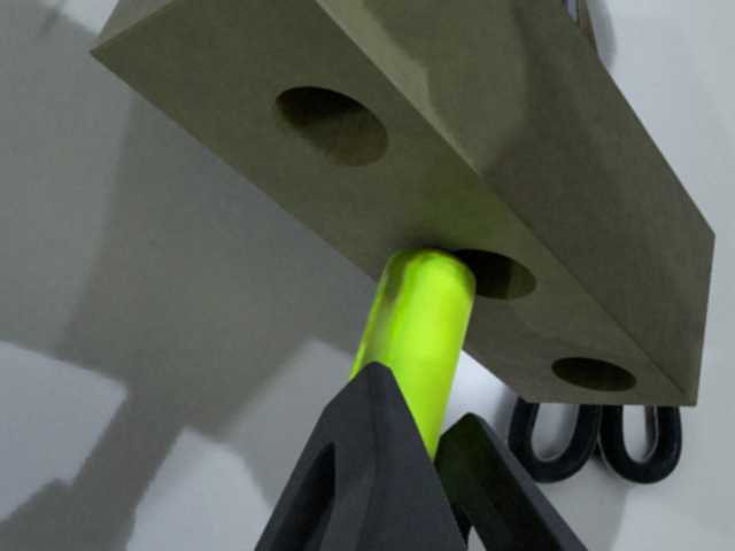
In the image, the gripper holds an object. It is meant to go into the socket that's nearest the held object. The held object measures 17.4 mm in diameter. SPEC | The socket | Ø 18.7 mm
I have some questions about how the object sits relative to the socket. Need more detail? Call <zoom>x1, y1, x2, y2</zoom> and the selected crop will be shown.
<zoom>300, 90, 630, 420</zoom>
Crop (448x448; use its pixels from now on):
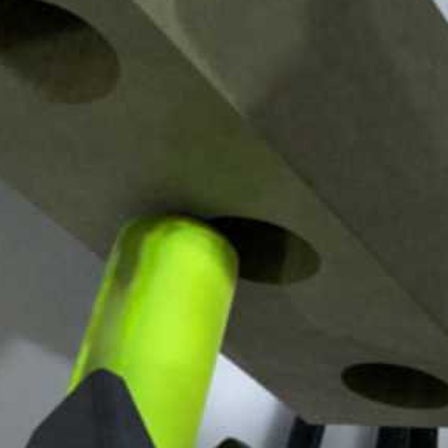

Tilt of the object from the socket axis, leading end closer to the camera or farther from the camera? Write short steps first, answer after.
If it were straight, the object would be seen about 64° from end-on
It's seen about 58° from end-on
Its back end leans 64 - 58 = 6° closer to the camera, so its leading end points farther from the camera
Answer: Farther

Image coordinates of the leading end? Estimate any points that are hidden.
(179, 246)

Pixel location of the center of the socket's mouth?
(253, 251)

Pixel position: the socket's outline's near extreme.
(263, 220)

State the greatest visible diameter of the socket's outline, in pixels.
137

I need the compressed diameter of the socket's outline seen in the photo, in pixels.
62

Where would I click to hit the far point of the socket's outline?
(243, 279)

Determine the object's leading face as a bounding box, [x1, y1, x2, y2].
[120, 209, 240, 280]

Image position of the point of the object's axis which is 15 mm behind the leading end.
(152, 339)

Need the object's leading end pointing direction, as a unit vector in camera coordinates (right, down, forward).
[0.28, -0.82, 0.50]

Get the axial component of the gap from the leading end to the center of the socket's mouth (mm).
2.2

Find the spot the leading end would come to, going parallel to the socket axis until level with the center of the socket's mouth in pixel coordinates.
(183, 232)
